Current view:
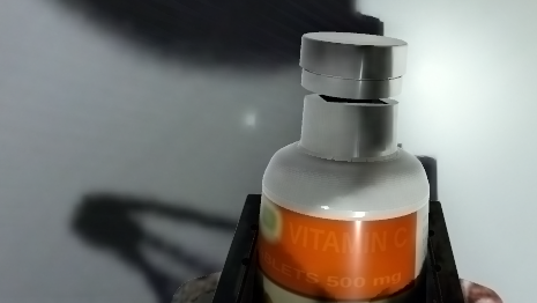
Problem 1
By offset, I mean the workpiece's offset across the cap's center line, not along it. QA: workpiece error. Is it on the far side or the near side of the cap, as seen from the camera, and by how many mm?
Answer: Near side, 8.2 mm

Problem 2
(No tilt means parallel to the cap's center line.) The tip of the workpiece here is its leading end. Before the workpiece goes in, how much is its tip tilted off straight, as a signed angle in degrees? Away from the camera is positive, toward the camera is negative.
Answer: +8°

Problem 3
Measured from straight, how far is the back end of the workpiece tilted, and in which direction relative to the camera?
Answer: 8°, toward the camera

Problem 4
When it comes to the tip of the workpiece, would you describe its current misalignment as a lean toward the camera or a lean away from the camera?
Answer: Away
